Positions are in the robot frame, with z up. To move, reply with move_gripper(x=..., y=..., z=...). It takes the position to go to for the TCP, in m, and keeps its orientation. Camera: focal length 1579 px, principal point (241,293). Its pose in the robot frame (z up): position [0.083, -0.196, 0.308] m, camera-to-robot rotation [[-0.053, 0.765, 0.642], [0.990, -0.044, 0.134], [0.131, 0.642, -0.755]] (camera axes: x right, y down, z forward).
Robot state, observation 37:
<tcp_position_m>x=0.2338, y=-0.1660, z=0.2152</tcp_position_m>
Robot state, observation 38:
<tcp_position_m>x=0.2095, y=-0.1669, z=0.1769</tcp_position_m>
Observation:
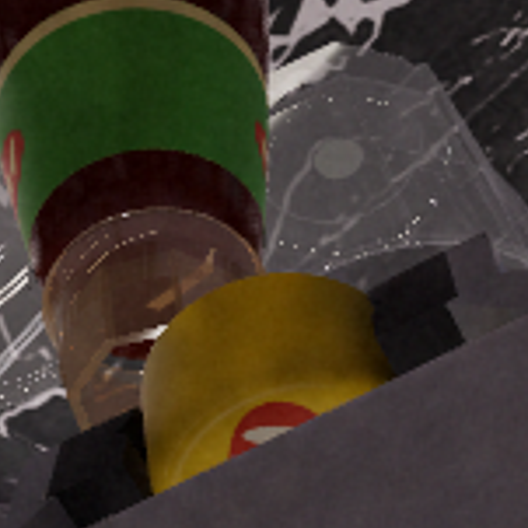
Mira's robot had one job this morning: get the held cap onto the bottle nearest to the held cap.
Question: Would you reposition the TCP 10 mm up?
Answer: move_gripper(x=0.2095, y=-0.1669, z=0.1869)

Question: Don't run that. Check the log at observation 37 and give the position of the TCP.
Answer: x=0.2338, y=-0.1660, z=0.2152

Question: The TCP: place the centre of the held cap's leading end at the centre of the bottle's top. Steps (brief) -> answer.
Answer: Now at x=0.2095, y=-0.1669, z=0.1769
Move by x=0.0123, y=-0.0109, z=-0.0109
x: 0.2095 + 0.0123 = 0.2218
y: -0.1669 - 0.0109 = -0.1778
z: 0.1769 - 0.0109 = 0.1660
So: move_gripper(x=0.2218, y=-0.1778, z=0.1660)
